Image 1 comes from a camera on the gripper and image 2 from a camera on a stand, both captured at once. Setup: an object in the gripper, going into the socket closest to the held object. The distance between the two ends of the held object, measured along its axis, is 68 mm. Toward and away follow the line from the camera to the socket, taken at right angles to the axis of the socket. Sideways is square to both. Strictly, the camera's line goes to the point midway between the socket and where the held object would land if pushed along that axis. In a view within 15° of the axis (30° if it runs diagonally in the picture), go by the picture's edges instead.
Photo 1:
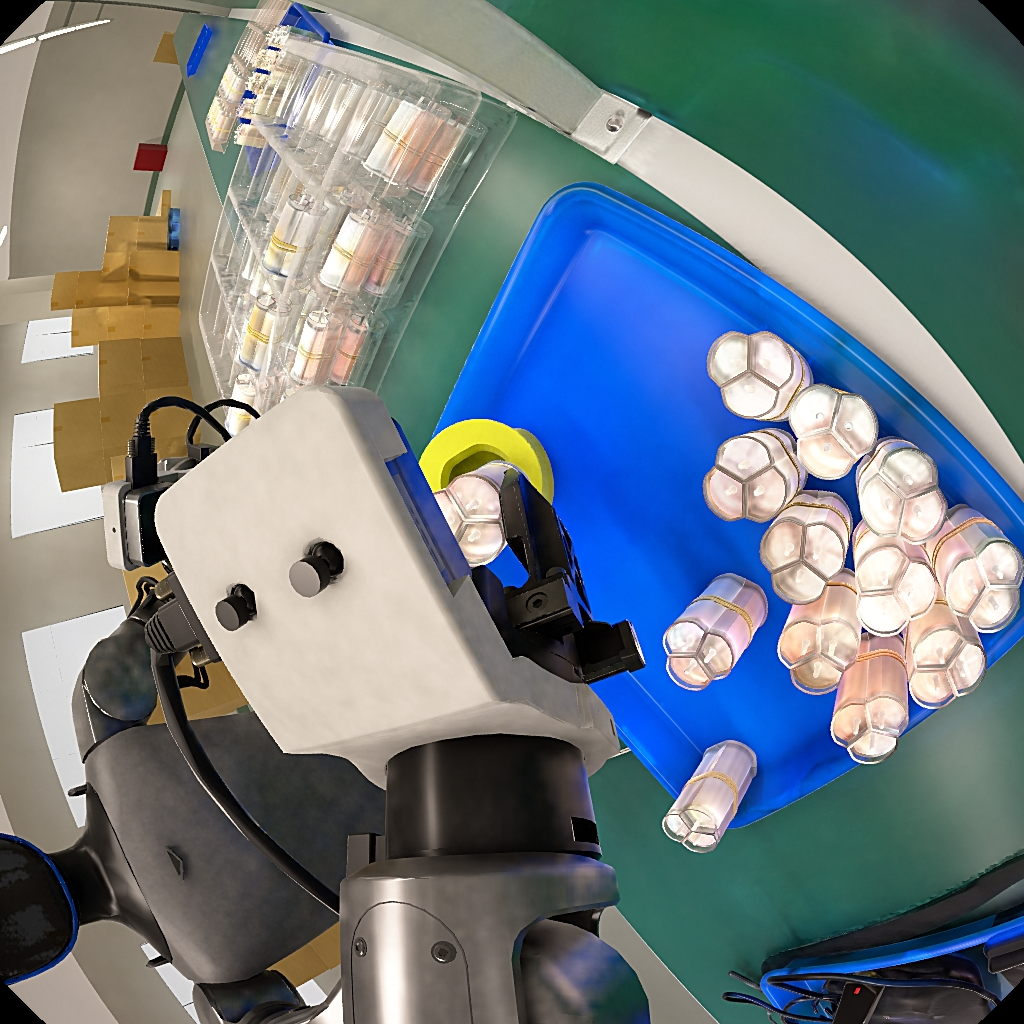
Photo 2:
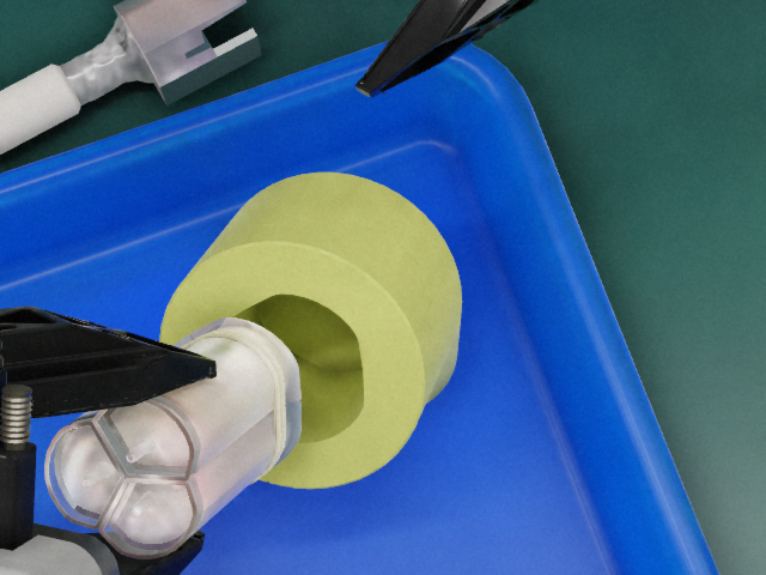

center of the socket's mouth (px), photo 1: (478, 481)
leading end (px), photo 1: (496, 499)
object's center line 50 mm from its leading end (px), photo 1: (472, 515)
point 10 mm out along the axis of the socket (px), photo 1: (477, 481)
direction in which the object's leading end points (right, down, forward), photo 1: [0.16, -0.15, 0.98]
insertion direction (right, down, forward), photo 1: [-0.02, -0.03, 1.00]
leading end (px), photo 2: (230, 396)
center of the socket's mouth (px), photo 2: (289, 369)
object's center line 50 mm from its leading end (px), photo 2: (150, 458)
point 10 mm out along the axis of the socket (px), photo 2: (277, 389)
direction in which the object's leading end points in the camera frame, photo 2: [0.26, -0.20, 0.95]
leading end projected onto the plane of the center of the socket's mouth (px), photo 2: (241, 380)
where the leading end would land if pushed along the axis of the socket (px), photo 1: (496, 499)
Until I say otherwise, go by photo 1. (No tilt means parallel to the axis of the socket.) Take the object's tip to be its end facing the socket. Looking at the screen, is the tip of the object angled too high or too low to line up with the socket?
Too high
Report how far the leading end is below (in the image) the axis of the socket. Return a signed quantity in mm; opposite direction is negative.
8.9
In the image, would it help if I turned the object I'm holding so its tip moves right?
No
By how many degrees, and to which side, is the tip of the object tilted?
10° to the right
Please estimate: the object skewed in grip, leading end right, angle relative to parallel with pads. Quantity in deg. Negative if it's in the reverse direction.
0
